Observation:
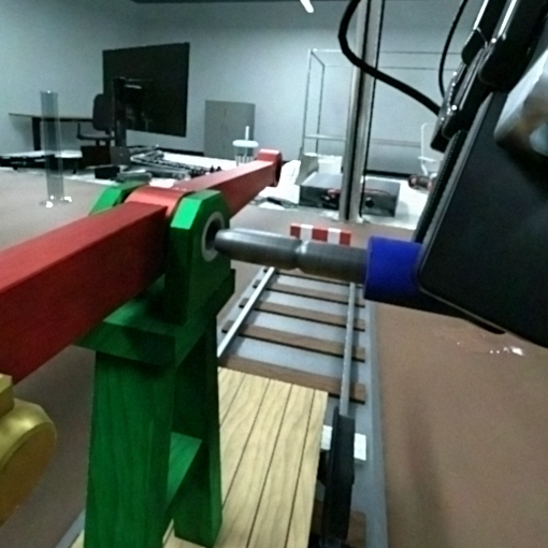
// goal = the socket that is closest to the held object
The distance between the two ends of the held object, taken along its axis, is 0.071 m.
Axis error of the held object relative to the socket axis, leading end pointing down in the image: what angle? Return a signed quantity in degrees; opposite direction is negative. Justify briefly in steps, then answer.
Leading end at [218, 240]
30 mm back along its center line: [358, 265]
If it were straight, that would be at [359, 262]
The difference has a component of 3.0 px down in the image
At about 5.18 px/mm, that's 3.0 / 5.18 = 0.6 mm
Its back end leans asin(0.6 / 30) = 1° that way, so its leading end points up in the image
So: -1

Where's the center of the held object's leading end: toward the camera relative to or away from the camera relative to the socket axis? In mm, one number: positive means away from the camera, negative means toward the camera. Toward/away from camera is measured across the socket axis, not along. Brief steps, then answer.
Leading end at [218, 240], socket at [213, 235]
Gap along the axis ≈ 5.1 mm
Pushed straight in, it lands at [196, 236]
Its miss has a component of 15.6 px toward the camera
Scale that way ≈ 1.87 px/mm
Offset = 15.6 / 1.87 = 8.3 mm
So: -8.3
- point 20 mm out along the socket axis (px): [292, 248]
